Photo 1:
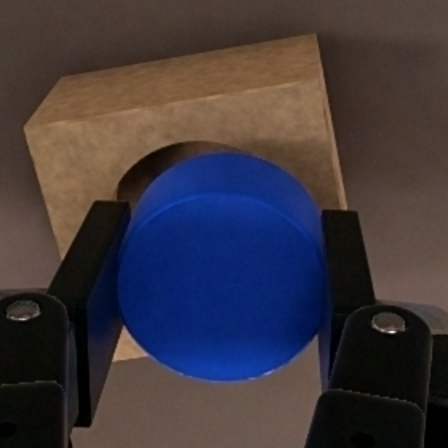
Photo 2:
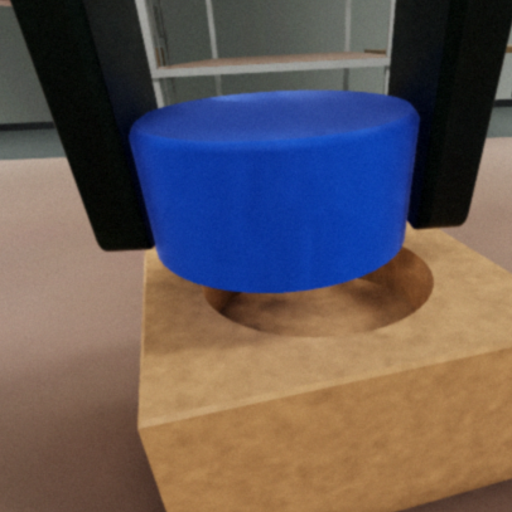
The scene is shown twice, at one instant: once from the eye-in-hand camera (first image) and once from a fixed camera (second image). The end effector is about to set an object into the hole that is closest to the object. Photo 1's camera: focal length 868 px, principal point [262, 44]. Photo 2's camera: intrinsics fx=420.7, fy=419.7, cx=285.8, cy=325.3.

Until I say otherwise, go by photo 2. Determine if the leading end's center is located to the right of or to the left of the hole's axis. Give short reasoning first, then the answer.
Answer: Leading end at [279, 229], hole at [315, 272]
Gap along the axis ≈ 8.6 mm
Pushed straight in, it lands at [282, 278]
Its miss has a component of 33.0 px to the left
Scale that way ≈ 5.89 px/mm
Offset = 33.0 / 5.89 = 5.6 mm
=> Left
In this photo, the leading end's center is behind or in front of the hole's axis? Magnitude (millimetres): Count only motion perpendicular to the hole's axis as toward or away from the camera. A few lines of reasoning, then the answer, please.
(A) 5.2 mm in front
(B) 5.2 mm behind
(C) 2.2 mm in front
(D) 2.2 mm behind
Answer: Photo 2: leading end at [279, 229], hole at [315, 272]
Photo 1: leading end at [227, 244], hole at [202, 228]
Let g be the gap along the axis, d the offset away from photo 2's camera, and s the offset to the right in photo 2
s ≈ -5.6 mm
In photo 2 it looks 6.7 mm out along the axis: 0.89 g + 0.45 d + 0.02 s = 6.7
In photo 1 it looks 2.0 mm out along the axis: 0.5 g + 0.86 d + 0.09 s = 2.0
Solving: g = 8.8 mm, d = -2.2 mm
=> C
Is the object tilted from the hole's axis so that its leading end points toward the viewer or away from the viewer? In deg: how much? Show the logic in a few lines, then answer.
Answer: If it were straight, the object would be seen about 69° from end-on
It's seen about 67° from end-on
Its rear end leans 69 - 67 = 2° toward the viewer, so its leading end points away from the viewer
=> Away, 2 deg
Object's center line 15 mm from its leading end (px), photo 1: [221, 285]
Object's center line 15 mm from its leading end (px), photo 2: [273, 125]
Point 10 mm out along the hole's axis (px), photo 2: [315, 215]
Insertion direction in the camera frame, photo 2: [0.05, 0.83, 0.55]
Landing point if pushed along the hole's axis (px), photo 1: [230, 222]
